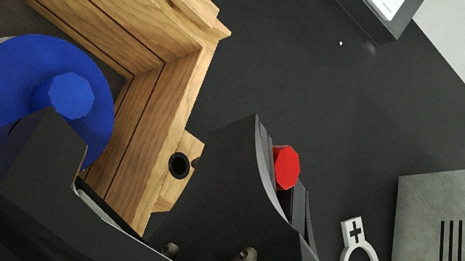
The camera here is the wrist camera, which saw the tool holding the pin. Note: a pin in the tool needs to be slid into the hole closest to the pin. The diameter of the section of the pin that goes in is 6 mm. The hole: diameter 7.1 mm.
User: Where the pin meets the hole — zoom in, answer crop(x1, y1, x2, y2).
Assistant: crop(150, 110, 250, 210)
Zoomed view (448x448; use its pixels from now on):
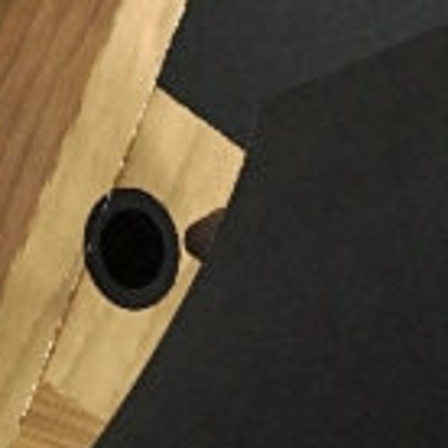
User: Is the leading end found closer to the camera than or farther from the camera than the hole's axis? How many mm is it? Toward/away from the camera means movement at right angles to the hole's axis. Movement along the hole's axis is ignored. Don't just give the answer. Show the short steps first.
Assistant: Leading end at (193, 239), hole at (132, 248)
Gap along the axis ≈ 3.4 mm
Pushed straight in, it lands at (168, 243)
Its miss has a component of 36.3 px farther from the camera
Scale that way ≈ 8.7 px/mm
Offset = 36.3 / 8.7 = 4.2 mm
Answer: 4.2 mm farther
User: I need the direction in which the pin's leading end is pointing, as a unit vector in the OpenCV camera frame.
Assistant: [-0.75, 0.01, 0.67]
